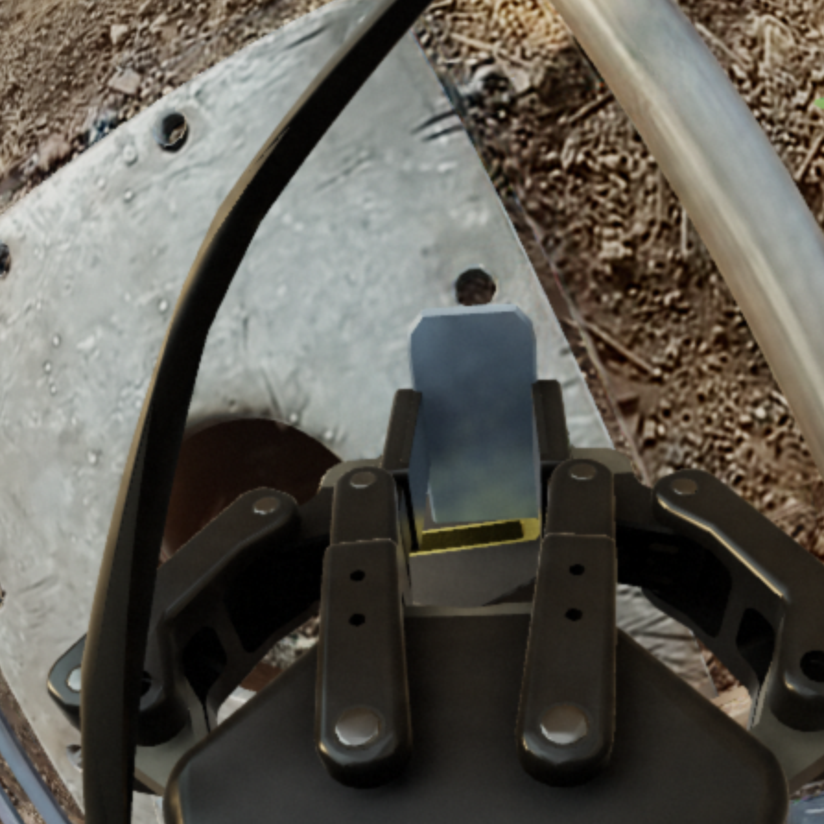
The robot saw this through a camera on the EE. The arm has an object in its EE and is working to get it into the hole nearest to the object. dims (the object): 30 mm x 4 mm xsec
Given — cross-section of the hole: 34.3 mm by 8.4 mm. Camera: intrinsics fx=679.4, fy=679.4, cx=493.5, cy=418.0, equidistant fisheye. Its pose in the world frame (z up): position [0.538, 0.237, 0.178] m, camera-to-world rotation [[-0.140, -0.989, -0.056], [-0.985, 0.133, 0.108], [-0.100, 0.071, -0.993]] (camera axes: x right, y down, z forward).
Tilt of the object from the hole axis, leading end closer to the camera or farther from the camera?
farther
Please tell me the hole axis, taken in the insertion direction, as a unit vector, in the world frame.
[-0.89, 0.00, -0.45]
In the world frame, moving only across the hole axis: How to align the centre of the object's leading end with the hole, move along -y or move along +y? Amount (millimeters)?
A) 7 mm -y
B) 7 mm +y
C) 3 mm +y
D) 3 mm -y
B
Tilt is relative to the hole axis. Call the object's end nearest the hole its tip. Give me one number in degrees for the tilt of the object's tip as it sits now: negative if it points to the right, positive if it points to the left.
+5°
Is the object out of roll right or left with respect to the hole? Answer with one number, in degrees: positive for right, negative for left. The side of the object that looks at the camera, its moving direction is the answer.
0
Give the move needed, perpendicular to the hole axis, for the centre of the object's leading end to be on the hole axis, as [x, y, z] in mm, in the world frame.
[-0.6, 7.3, 1.3]
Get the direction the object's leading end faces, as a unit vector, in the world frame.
[-0.85, 0.11, -0.52]
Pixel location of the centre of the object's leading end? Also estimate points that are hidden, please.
(486, 515)
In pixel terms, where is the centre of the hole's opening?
(464, 537)
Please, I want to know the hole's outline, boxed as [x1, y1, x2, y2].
[404, 519, 525, 554]
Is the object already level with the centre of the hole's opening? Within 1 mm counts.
no
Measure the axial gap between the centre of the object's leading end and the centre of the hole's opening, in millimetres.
6 mm
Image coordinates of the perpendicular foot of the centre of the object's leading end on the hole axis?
(460, 521)
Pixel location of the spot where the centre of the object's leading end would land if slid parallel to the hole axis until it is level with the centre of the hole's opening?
(490, 531)
